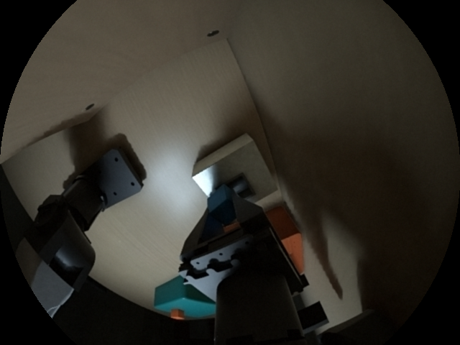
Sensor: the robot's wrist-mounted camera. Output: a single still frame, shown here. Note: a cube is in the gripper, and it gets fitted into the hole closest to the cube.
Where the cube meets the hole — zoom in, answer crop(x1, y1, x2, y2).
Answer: crop(180, 140, 290, 250)
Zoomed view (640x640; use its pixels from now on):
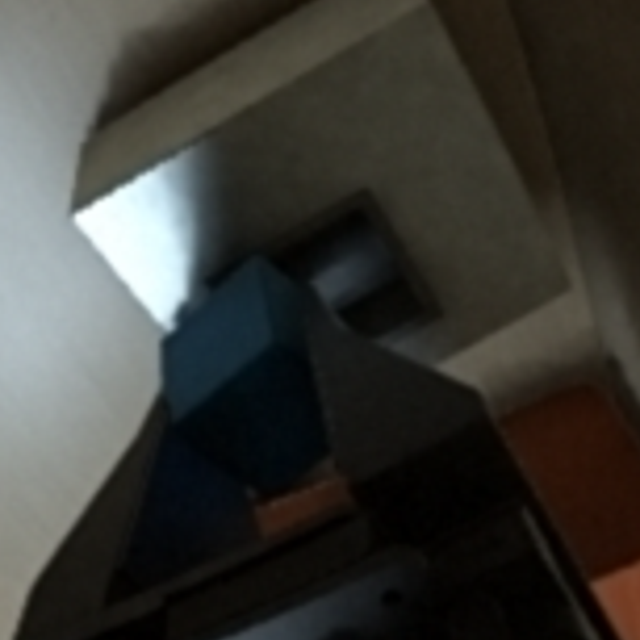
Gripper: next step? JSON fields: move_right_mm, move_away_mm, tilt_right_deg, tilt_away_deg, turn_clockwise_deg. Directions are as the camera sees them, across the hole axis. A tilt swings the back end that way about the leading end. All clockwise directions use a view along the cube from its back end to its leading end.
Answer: {"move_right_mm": 16.9, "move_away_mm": -2.9, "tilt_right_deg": 0, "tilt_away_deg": -1, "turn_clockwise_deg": 14}
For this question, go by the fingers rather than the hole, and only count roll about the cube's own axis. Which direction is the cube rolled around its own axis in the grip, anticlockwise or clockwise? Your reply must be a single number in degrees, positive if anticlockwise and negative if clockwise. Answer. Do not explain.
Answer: 14
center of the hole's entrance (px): [328, 298]
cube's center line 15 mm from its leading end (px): [263, 379]
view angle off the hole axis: 35°
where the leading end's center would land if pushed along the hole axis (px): [254, 326]
